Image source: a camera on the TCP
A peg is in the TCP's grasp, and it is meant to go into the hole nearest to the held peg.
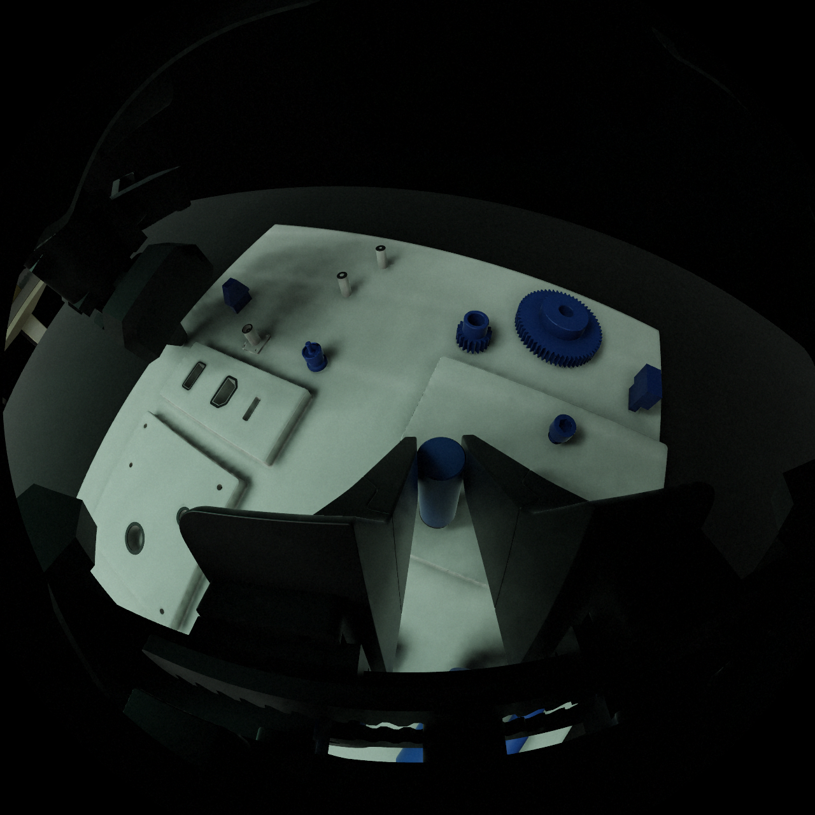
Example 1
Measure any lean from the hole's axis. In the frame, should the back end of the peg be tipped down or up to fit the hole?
down

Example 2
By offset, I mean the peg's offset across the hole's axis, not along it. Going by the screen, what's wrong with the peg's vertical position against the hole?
It's low

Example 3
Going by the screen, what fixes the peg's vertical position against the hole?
Bring it higher
